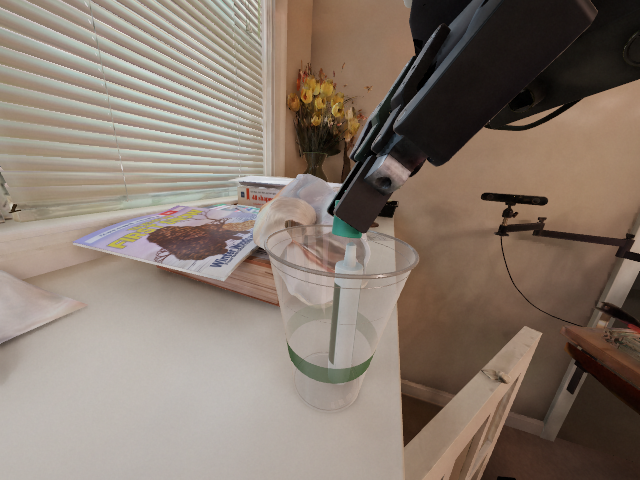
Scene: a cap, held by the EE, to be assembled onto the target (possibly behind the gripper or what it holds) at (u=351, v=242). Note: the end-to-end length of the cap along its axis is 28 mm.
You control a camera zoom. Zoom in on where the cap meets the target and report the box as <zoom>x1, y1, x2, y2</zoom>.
<zoom>300, 170, 400, 270</zoom>
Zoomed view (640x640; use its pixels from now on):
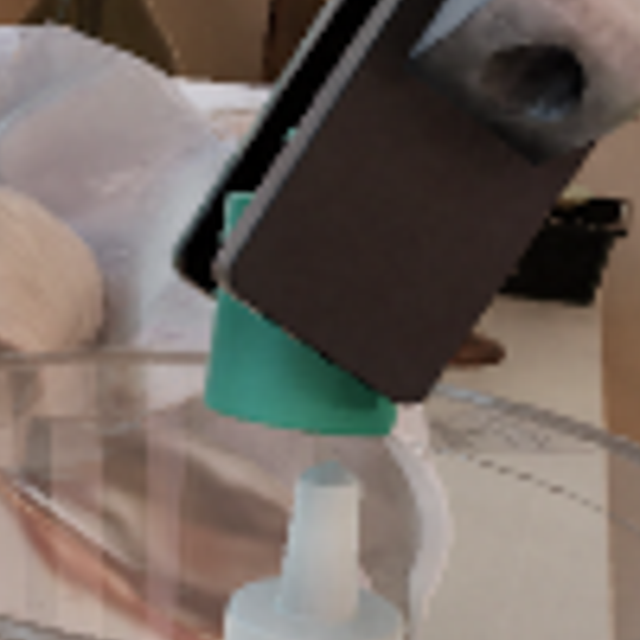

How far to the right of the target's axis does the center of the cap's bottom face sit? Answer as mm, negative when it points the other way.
-4

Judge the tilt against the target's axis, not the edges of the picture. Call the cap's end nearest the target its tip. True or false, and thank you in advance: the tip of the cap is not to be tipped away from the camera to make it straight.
False

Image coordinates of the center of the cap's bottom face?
(296, 423)

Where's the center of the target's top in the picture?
(331, 465)

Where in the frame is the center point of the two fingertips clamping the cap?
(280, 331)

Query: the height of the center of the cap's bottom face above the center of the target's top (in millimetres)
5

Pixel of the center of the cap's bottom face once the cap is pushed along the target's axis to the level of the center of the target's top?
(291, 467)

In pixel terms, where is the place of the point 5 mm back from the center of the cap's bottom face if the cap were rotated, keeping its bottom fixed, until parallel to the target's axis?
(301, 373)
